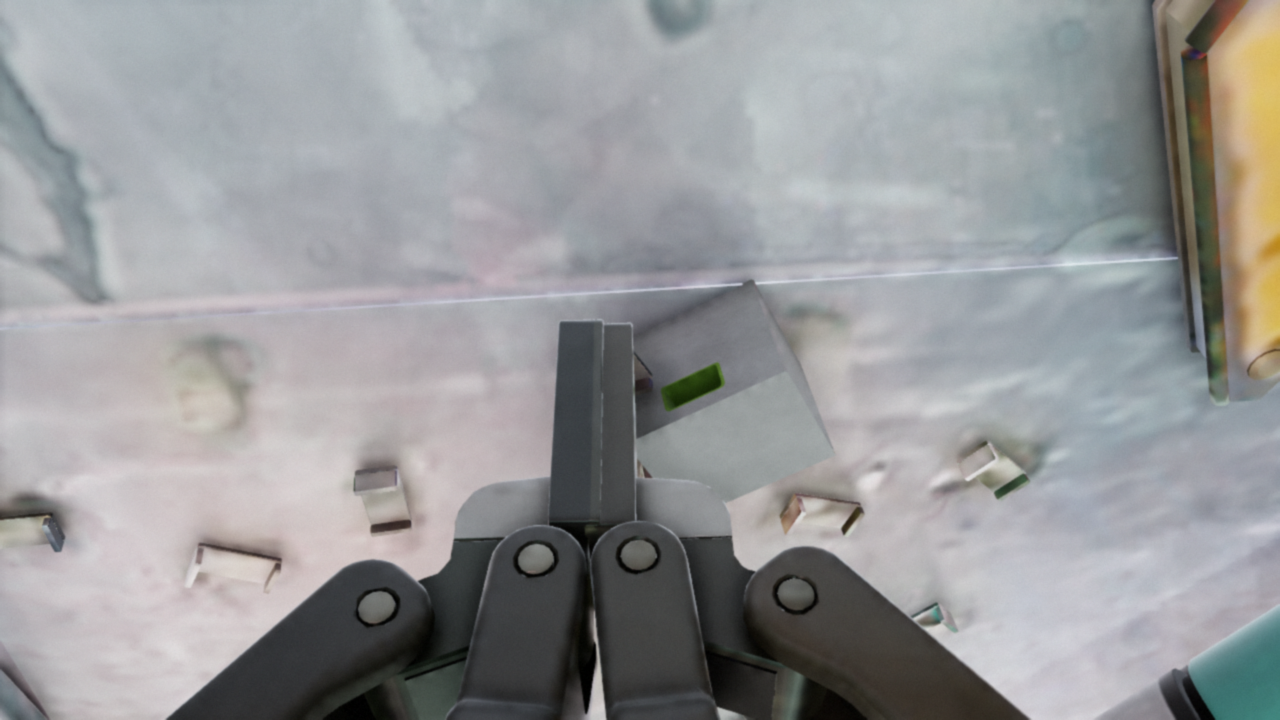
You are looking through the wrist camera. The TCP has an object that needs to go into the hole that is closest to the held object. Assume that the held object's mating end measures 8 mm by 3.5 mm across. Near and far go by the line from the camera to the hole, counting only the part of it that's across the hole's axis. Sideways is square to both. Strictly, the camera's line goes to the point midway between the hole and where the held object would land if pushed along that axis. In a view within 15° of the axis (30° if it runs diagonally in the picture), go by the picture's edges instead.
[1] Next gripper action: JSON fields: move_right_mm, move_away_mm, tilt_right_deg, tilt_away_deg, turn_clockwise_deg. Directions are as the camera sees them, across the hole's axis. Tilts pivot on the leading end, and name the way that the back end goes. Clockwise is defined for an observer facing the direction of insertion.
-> {"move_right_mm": 8.3, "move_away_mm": -6.4, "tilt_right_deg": 2, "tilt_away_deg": 8, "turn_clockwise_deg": -13}
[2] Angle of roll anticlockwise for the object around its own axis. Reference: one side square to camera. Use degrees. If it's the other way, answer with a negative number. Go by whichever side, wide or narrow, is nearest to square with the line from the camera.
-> -32.3
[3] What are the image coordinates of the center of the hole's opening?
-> [692, 387]
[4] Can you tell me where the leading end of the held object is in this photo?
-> [631, 388]
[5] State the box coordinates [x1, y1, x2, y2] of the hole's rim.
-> [663, 364, 722, 410]
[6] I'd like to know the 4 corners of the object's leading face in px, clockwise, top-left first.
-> [610, 384], [653, 373], [653, 391], [610, 402]
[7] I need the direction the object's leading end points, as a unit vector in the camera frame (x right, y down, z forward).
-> [0.41, 0.52, 0.75]
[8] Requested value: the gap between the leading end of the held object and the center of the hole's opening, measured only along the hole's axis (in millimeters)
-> 1.8
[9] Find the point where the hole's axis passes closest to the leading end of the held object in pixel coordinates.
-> [687, 380]
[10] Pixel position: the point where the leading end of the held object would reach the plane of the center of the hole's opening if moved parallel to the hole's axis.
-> [636, 394]
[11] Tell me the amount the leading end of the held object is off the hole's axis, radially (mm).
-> 10.5
